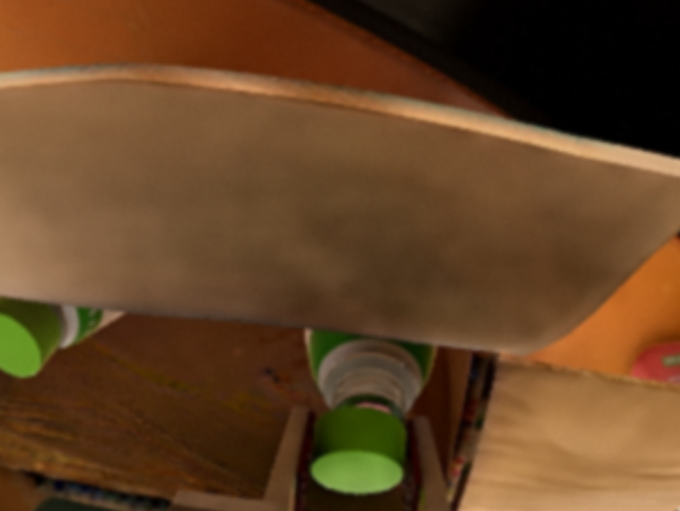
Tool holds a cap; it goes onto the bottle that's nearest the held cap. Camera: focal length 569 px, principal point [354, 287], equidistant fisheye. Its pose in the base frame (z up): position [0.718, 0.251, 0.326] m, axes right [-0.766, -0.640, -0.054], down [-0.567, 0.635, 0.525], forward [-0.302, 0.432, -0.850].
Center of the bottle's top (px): [367, 420]
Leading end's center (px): [359, 432]
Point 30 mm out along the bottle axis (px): [364, 488]
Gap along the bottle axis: 5.5 mm
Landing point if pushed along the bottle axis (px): [360, 420]
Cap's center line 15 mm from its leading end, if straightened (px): [357, 465]
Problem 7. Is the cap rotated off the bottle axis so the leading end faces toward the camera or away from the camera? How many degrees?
Toward, 11.5°
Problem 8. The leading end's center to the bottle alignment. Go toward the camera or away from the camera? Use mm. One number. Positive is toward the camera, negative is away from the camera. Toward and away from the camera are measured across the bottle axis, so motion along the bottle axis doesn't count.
0.3
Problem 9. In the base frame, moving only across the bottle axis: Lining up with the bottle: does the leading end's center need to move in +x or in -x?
-x
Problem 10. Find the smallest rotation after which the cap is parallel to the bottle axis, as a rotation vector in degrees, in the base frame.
[9, 7, 0]
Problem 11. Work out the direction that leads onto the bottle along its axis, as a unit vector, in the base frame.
[0.00, 0.00, -1.00]
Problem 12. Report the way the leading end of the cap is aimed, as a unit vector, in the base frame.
[0.13, -0.15, -0.98]
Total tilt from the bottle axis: 11.5°
